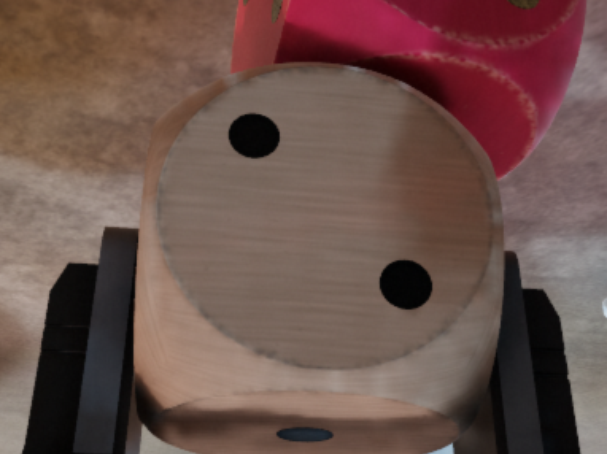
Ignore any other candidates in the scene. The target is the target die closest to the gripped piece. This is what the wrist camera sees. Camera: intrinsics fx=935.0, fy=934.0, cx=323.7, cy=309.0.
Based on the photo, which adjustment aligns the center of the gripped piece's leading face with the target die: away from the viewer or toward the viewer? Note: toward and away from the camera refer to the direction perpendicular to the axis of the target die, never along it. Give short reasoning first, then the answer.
Leading end at (311, 144), target die at (397, 142)
Gap along the axis ≈ 1.2 mm
Pushed straight on, it lands at (311, 138)
Its miss has a component of 4.7 px toward the viewer
Scale that way ≈ 3.3 px/mm
Offset = 4.7 / 3.3 = 1.4 mm
So: away
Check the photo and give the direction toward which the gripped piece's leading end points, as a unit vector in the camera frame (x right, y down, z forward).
[0.01, -0.93, 0.37]
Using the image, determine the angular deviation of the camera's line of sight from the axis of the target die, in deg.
57
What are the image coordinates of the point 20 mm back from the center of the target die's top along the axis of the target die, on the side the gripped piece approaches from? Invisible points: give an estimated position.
(400, 247)
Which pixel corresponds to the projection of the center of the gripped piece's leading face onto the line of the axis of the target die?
(397, 148)
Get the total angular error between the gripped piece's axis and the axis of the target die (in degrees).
2
